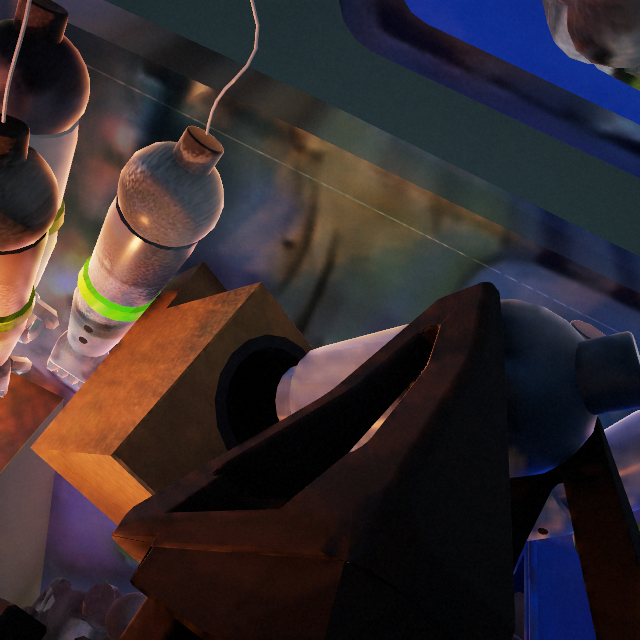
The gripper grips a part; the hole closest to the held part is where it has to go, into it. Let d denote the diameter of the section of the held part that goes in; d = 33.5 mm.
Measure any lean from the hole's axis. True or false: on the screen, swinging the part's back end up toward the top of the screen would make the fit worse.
True
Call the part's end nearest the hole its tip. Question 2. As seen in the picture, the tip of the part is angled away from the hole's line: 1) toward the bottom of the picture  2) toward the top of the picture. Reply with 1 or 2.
1
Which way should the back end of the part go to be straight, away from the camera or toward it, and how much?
Toward the camera, 2 degrees.
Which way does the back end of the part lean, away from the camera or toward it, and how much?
Away from the camera, 2 degrees.
